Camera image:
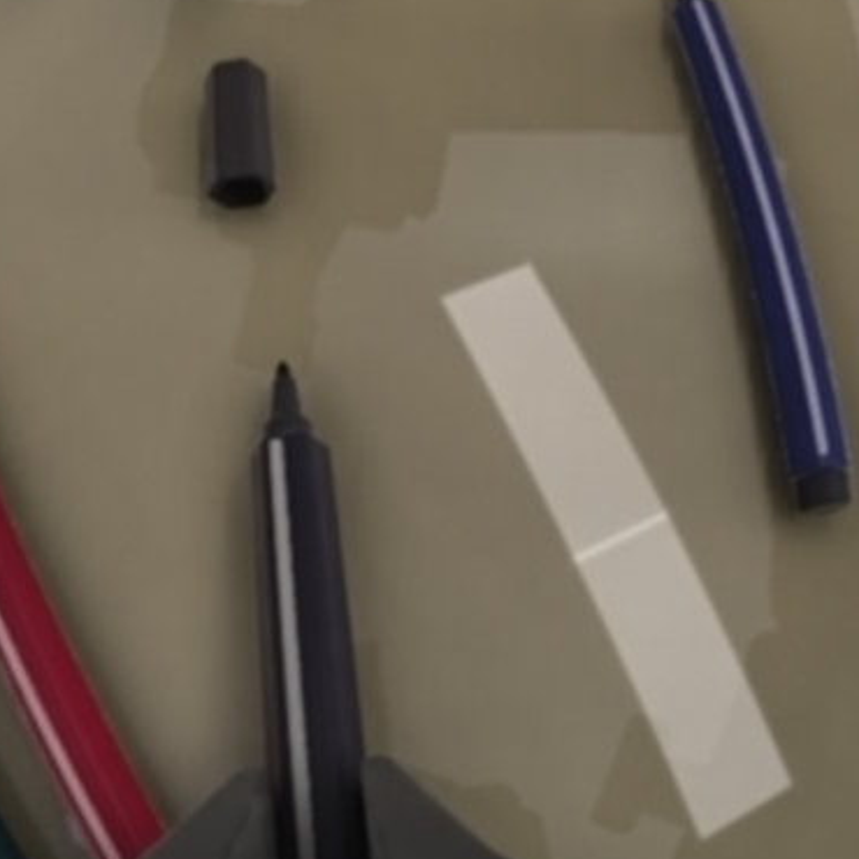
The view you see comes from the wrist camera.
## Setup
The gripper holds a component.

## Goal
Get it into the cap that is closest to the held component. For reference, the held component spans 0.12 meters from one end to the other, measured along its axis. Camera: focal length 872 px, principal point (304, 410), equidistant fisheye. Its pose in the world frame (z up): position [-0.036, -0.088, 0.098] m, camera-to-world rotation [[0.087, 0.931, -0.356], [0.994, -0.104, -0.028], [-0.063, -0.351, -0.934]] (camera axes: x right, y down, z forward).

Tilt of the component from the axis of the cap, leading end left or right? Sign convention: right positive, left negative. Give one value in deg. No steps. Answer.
0
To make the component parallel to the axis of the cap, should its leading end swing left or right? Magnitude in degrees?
0°
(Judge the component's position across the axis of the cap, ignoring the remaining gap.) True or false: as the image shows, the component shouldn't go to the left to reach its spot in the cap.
False
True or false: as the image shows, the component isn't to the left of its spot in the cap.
True
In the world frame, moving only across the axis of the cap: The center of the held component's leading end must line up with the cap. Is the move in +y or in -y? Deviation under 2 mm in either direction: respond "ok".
-y
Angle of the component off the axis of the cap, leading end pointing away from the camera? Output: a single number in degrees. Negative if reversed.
20
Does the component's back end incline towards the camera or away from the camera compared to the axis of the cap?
towards
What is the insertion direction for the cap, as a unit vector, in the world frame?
[-1.00, 0.00, 0.00]
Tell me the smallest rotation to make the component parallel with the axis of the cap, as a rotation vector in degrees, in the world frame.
[0, 20, -1]
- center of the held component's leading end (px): (282, 360)
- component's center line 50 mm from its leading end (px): (309, 677)
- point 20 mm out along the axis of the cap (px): (249, 298)
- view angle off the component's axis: 46°
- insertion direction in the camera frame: [-0.09, -0.93, 0.35]
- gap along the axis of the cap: 31 mm
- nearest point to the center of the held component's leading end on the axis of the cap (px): (253, 364)
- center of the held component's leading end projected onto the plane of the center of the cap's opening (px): (267, 188)
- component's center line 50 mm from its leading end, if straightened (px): (312, 707)
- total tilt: 20°
